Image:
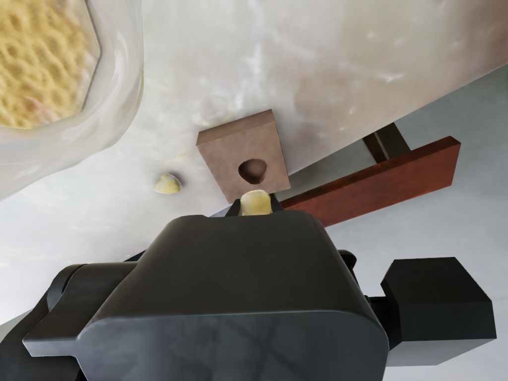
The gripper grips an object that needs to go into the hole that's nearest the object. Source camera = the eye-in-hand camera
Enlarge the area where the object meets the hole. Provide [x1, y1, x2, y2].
[220, 120, 320, 220]
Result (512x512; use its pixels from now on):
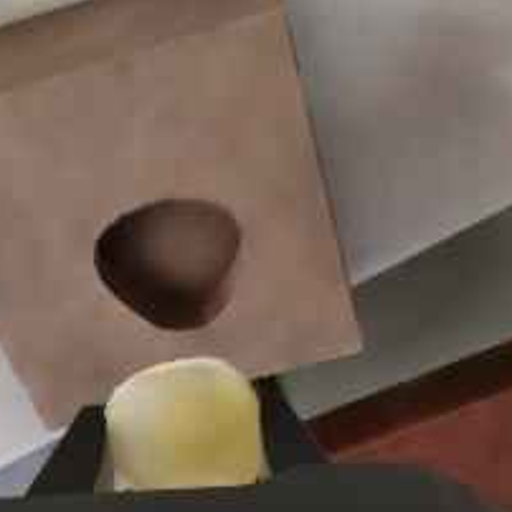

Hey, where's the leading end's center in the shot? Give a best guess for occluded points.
(191, 423)

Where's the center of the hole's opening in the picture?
(175, 268)

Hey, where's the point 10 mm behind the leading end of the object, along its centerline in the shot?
(192, 461)

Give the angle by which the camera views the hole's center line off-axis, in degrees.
39

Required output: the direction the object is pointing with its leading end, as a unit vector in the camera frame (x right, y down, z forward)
[-0.01, -0.52, 0.85]

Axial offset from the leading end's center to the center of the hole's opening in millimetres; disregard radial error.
32.7 mm

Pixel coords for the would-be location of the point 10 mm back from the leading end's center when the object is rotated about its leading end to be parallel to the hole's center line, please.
(196, 471)

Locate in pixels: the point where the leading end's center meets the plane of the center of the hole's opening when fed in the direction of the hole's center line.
(175, 290)

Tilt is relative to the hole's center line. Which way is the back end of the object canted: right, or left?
It's canted left.

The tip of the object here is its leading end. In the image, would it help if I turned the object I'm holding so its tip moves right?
No

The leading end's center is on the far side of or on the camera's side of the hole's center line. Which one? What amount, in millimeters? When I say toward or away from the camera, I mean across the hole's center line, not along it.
5.2 mm to the far side

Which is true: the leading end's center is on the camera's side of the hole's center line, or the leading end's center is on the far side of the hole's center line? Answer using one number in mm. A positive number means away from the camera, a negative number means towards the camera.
5.2

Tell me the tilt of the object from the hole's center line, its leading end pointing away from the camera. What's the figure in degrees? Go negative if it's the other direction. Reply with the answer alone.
12

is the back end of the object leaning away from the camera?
no
